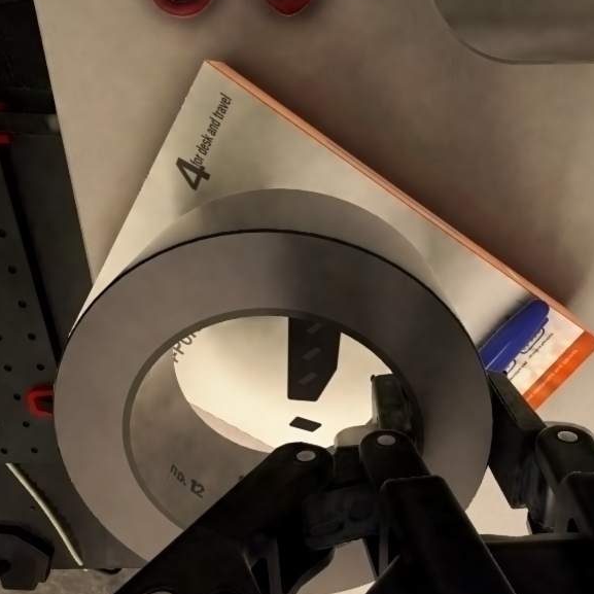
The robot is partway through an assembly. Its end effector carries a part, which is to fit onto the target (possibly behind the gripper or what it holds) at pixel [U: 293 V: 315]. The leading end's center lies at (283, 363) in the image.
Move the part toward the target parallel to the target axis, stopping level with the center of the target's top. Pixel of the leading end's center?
(289, 312)
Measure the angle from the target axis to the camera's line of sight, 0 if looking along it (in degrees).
22
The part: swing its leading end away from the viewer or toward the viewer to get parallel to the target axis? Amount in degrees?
0°
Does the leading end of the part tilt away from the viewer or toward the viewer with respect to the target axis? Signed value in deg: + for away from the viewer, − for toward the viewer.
0
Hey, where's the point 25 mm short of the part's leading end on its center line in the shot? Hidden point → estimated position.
(279, 400)
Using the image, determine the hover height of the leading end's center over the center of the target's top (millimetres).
49
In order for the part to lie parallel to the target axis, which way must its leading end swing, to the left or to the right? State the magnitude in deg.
0°
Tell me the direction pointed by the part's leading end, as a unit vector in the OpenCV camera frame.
[0.02, -0.48, 0.88]
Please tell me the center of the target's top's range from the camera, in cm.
24.1 cm
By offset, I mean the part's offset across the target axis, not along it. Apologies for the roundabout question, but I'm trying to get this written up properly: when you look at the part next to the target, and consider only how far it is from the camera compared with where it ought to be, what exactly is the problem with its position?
It's too close to the camera
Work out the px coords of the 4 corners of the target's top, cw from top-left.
(204, 58), (532, 292), (354, 492), (66, 338)
